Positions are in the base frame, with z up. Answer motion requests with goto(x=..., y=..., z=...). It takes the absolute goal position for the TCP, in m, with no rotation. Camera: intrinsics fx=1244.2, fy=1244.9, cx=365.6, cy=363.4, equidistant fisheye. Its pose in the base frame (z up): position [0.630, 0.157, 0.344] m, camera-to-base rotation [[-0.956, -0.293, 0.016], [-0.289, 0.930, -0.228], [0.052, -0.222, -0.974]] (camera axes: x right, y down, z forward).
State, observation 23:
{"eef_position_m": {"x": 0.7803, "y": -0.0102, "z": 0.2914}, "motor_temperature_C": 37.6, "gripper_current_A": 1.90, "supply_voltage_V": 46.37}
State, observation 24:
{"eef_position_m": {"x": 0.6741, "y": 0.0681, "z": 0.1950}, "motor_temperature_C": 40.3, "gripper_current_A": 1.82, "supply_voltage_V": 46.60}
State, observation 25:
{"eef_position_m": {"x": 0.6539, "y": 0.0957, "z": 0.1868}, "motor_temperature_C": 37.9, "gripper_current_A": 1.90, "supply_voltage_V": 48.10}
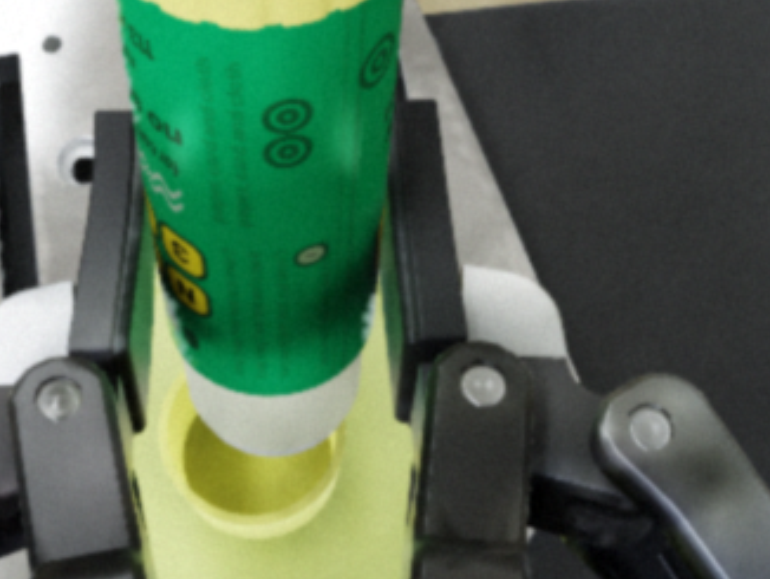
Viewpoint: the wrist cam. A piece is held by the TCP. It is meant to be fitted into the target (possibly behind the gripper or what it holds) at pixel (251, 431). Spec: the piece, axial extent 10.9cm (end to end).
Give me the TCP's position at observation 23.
{"x": 0.7803, "y": -0.0102, "z": 0.2914}
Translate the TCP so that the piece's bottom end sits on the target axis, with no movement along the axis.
goto(x=0.6558, y=0.1023, z=0.1868)
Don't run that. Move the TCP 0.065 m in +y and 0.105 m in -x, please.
goto(x=0.5489, y=0.1607, z=0.1868)
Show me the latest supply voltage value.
48.10 V
